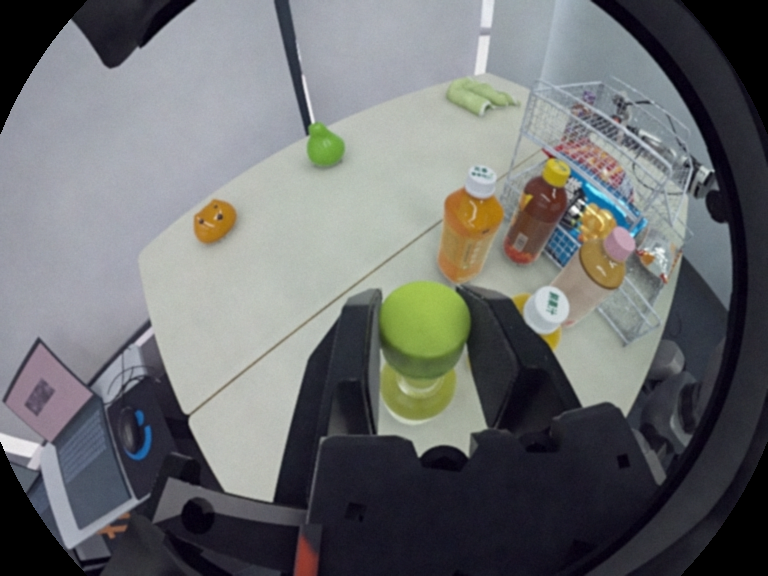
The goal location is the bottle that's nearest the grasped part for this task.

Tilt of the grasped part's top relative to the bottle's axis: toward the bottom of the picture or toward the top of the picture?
Up

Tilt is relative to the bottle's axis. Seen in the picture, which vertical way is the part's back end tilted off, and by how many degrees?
Up, 11°

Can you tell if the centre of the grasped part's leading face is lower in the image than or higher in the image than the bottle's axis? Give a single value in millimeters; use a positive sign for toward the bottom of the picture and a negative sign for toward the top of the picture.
5.8

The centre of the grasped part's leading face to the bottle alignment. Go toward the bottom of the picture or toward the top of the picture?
Up

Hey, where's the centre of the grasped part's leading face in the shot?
(422, 343)

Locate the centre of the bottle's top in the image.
(421, 369)

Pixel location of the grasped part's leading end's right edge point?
(462, 341)

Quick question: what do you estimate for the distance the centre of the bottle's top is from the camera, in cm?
17.3 cm

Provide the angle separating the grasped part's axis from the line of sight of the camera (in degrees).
28

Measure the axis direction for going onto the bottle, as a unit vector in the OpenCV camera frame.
[0.07, 0.48, 0.87]

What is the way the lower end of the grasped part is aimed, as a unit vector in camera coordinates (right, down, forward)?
[0.06, 0.63, 0.77]

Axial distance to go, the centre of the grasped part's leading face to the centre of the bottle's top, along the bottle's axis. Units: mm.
Hard to tell when looking along the axis: roughly 55 to 73 mm. A side view would settle it.

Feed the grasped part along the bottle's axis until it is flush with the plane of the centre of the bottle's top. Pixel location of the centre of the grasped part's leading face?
(414, 379)

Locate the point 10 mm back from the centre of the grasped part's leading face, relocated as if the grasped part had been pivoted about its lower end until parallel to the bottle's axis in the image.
(423, 333)

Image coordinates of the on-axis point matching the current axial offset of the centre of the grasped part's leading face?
(433, 327)
